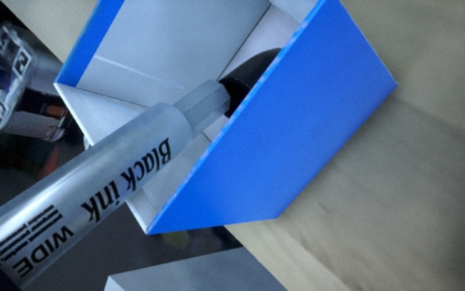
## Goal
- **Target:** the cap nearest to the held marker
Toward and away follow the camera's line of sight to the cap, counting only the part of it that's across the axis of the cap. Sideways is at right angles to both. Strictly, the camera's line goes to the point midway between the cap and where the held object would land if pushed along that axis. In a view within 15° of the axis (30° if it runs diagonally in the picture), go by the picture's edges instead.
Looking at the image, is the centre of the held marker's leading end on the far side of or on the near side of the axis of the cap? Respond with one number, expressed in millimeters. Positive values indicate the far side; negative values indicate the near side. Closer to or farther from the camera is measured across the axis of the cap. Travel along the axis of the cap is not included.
4.6
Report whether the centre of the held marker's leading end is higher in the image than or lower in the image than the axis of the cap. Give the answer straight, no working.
Higher
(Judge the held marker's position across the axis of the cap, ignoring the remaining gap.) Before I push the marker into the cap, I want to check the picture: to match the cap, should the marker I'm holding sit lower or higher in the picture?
lower
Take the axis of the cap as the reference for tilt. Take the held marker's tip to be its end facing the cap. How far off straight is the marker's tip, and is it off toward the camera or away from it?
3°, toward the camera
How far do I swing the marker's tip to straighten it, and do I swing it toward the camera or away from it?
3°, away from the camera
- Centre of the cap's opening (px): (234, 100)
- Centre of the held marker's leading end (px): (215, 96)
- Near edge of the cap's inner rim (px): (247, 90)
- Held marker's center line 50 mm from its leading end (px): (133, 159)
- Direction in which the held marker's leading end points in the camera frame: [0.54, -0.53, 0.65]
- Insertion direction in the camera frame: [0.51, -0.52, 0.69]
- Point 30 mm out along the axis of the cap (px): (195, 134)
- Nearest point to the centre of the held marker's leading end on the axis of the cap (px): (231, 103)
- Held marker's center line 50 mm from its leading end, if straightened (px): (137, 158)
